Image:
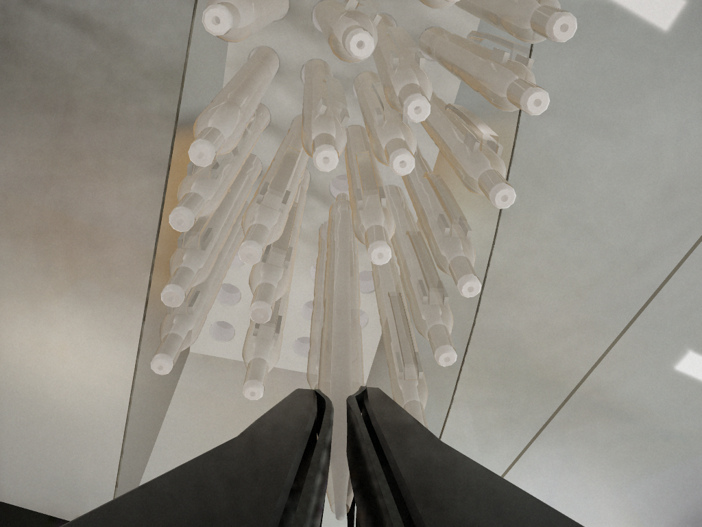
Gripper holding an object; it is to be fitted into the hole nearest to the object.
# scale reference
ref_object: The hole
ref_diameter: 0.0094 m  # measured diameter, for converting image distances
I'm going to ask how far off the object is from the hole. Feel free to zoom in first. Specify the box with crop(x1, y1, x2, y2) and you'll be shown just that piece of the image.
crop(300, 160, 400, 260)
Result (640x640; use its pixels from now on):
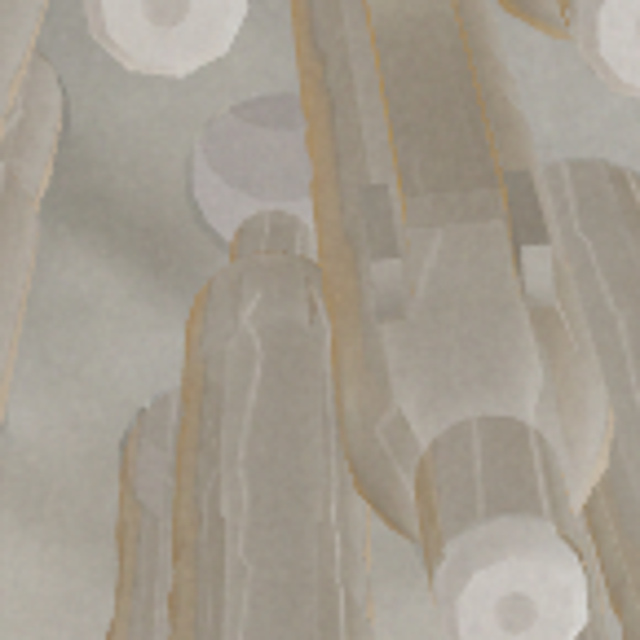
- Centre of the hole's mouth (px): (279, 180)
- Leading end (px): (274, 238)
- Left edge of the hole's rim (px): (191, 178)
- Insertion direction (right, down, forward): [0.00, -0.47, 0.88]
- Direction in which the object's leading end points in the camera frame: [-0.01, -0.45, 0.90]
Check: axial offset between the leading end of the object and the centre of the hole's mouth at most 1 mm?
Yes
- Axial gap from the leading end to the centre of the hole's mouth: 0.2 mm
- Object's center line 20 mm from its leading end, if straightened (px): (270, 384)
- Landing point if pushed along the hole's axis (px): (274, 236)
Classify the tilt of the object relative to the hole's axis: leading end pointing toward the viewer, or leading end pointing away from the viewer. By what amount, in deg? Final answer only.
2 deg away
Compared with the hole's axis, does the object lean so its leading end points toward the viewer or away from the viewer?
Away
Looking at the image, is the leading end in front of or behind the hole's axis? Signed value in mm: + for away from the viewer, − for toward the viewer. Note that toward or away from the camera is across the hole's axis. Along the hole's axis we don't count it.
3.4
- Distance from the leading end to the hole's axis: 3.4 mm
